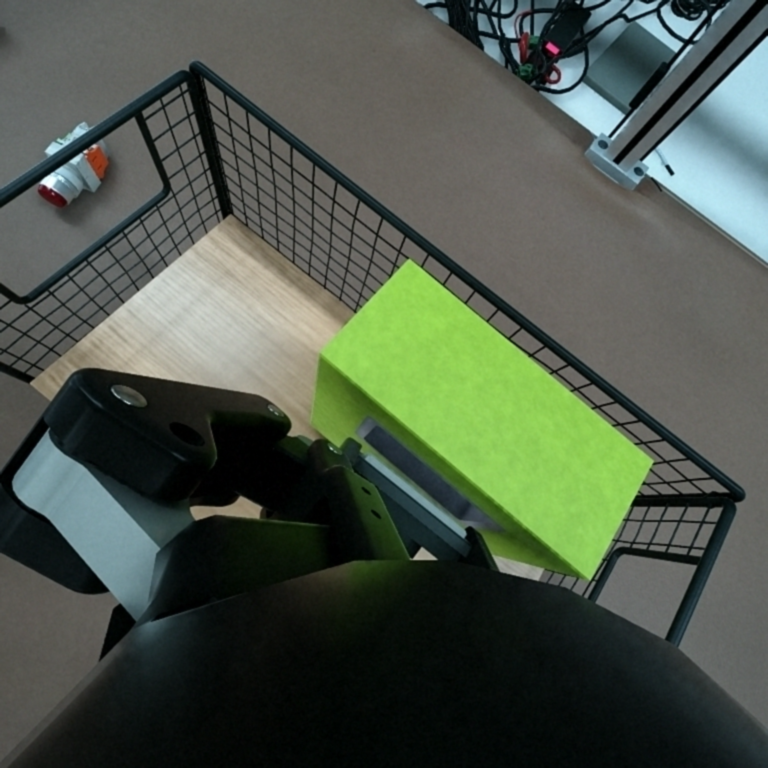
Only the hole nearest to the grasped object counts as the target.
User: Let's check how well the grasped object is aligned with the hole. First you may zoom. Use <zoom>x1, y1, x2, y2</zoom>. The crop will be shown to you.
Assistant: <zoom>310, 350, 530, 570</zoom>
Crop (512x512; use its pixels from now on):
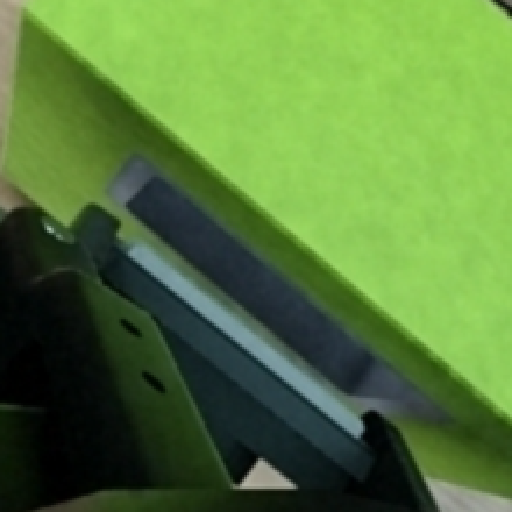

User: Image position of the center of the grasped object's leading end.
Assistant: (241, 320)

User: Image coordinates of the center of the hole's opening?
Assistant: (260, 295)

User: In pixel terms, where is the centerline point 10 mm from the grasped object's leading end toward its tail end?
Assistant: (203, 370)

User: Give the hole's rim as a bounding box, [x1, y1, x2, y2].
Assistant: [123, 172, 430, 404]

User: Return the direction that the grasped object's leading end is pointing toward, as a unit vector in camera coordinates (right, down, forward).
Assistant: [0.62, -0.77, 0.12]

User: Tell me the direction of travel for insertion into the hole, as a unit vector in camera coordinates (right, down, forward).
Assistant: [0.62, -0.72, 0.32]

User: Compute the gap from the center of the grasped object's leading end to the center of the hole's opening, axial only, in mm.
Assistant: 6

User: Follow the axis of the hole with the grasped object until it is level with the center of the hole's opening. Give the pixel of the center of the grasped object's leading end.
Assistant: (263, 290)

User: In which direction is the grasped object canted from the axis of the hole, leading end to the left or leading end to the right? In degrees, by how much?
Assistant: 1 deg right

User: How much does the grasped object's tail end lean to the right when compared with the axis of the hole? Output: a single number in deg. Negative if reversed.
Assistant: -1

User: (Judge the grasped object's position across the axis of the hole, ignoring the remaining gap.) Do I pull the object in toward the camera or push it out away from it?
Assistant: Push it out away from the camera, 4 mm.

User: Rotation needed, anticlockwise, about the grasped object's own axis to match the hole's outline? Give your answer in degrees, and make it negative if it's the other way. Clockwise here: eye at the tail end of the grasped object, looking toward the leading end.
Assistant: 1

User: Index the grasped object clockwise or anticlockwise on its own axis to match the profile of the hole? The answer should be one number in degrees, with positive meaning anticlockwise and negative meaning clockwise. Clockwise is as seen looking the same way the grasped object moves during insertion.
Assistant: 1

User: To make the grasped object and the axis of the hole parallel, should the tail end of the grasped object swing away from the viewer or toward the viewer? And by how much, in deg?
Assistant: 12 deg toward

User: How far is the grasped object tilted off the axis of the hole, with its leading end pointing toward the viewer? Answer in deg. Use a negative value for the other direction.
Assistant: 12

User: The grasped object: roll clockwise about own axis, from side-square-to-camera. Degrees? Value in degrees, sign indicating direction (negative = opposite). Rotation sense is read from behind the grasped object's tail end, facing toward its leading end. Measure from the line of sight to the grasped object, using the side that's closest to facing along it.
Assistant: 12
